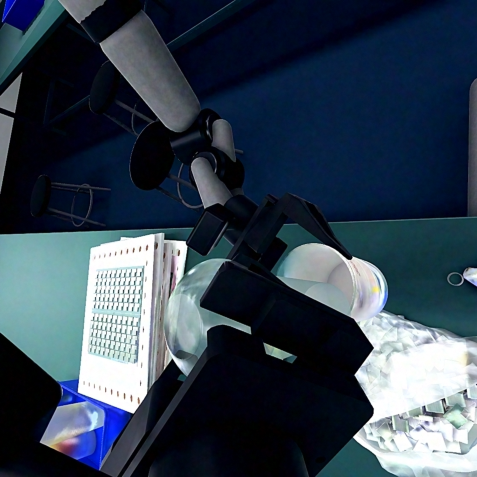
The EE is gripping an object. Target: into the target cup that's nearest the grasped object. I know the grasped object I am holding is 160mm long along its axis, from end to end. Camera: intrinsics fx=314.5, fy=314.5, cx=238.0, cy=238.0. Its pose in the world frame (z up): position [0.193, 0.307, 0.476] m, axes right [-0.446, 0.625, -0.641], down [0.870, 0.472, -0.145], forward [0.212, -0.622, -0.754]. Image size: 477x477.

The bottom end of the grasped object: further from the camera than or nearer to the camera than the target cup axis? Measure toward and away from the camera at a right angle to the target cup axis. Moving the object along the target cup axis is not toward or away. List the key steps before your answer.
Leading end at [324, 310], target cup at [311, 287]
Gap along the axis ≈ 4.3 mm
Pushed straight in, it lands at [326, 310]
Its miss has a component of 14.2 px nearer to the camera
Scale that way ≈ 0.96 px/mm
Offset = 14.2 / 0.96 = 14.8 mm
Answer: Nearer

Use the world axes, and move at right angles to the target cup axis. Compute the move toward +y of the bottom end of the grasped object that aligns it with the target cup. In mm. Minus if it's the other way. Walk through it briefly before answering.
Move toward the bottom of the picture ≈ -22.4 mm, along [0.82, 0.58, 0.00]
Move further from the camera ≈ 14.8 mm, along [0.58, -0.82, 0.00]
y: -22.4 × 0.58 + 14.8 × -0.82 = -25.1 mm
Answer: -25.1

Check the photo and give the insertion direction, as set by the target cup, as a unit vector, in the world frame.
[0.00, 0.00, -1.00]

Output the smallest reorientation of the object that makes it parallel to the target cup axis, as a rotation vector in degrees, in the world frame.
[-4, -5, 0]

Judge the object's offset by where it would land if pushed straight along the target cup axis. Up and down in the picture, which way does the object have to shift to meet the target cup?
Up

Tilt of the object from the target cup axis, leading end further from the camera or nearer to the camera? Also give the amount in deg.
Nearer, 6°

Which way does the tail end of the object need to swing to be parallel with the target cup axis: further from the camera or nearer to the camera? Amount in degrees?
Nearer, 6°

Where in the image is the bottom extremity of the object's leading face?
[326, 339]

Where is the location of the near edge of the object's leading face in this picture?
[350, 311]

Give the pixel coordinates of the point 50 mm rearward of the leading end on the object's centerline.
[292, 314]

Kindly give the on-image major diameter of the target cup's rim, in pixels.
86 px

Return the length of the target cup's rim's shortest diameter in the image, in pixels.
77 px

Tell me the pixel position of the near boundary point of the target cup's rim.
[353, 286]

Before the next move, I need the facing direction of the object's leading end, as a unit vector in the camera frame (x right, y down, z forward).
[0.71, 0.10, 0.69]

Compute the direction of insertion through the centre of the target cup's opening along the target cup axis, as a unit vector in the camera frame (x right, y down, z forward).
[0.64, 0.15, 0.75]

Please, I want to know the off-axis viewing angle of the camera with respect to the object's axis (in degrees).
31°

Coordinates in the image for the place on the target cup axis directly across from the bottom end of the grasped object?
[309, 286]

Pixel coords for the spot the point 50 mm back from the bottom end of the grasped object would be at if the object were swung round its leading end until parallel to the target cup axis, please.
[297, 312]
